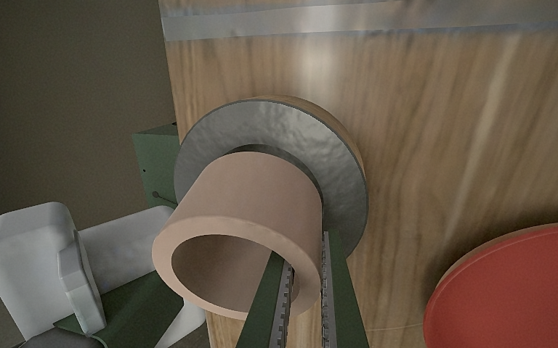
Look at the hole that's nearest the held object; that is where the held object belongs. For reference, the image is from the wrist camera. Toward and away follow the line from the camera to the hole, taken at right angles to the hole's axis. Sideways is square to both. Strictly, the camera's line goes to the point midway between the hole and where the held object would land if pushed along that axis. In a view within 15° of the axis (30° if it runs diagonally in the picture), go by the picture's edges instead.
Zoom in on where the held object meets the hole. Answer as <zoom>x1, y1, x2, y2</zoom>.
<zoom>120, 30, 390, 300</zoom>
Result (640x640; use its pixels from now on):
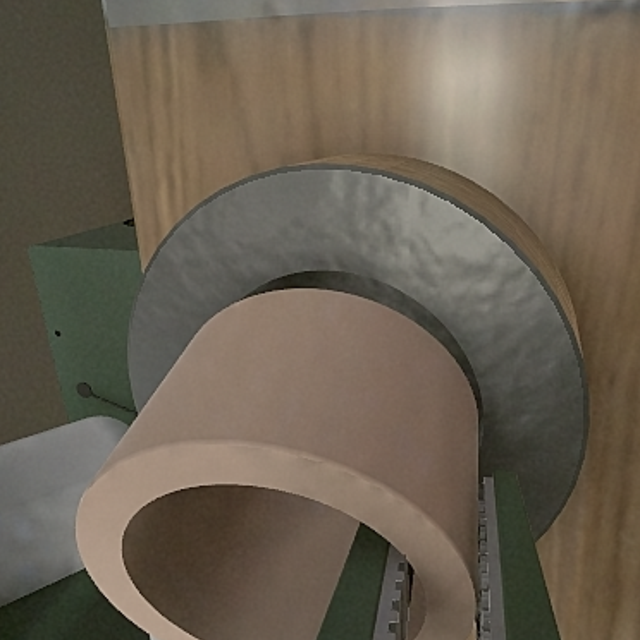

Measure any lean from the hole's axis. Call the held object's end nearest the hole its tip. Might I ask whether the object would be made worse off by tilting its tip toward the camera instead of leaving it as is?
Yes

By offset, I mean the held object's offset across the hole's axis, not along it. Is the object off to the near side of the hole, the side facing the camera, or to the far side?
near

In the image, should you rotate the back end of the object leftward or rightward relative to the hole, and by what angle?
Leftward, 12°

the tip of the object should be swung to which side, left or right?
right
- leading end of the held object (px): x=326, y=417
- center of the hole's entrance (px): x=336, y=411
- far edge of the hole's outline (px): x=274, y=502
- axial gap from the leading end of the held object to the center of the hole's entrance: 1.03 cm
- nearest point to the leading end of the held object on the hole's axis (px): x=324, y=429
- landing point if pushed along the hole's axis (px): x=338, y=400
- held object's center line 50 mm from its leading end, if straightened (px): x=238, y=544
